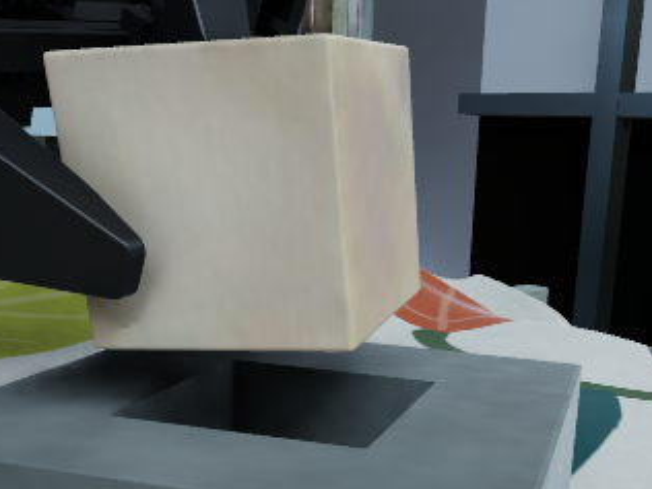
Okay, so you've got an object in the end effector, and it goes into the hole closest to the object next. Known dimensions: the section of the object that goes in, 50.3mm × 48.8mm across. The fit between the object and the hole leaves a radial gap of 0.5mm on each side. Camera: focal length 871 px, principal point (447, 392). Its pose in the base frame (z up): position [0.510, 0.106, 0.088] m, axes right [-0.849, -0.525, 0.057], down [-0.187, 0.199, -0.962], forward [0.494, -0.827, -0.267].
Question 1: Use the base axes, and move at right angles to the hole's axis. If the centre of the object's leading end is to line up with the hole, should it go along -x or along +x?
-x
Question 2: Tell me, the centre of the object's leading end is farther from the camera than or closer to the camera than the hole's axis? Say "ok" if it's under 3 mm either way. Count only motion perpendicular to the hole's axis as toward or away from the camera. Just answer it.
ok
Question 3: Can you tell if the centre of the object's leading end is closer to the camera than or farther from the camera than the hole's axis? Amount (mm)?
0.5 mm closer
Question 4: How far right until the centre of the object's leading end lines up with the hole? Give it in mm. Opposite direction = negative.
3.2
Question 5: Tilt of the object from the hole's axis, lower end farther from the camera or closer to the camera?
Farther
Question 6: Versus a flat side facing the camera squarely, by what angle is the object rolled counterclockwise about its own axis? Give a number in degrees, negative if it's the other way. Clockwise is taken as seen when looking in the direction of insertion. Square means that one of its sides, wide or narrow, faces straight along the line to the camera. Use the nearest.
-23
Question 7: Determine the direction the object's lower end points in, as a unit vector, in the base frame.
[-0.06, -0.10, -0.99]
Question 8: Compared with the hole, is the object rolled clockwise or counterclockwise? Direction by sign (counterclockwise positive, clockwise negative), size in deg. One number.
2
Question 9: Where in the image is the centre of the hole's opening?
(288, 397)
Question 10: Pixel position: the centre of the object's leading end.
(273, 318)
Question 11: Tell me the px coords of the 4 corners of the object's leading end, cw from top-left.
(93, 350), (212, 292), (420, 291), (357, 353)
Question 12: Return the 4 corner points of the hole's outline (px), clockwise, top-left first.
(108, 415), (229, 358), (435, 381), (370, 449)
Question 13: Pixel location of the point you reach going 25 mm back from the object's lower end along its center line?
(259, 191)
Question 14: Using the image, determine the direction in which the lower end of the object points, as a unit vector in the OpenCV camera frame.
[0.05, 0.95, 0.32]
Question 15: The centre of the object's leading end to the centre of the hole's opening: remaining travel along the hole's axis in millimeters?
16.7 mm
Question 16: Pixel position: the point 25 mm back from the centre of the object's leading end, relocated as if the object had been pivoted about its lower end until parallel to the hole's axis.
(274, 191)
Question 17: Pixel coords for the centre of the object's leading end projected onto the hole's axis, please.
(289, 317)
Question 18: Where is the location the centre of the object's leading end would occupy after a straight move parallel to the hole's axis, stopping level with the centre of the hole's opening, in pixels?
(273, 397)
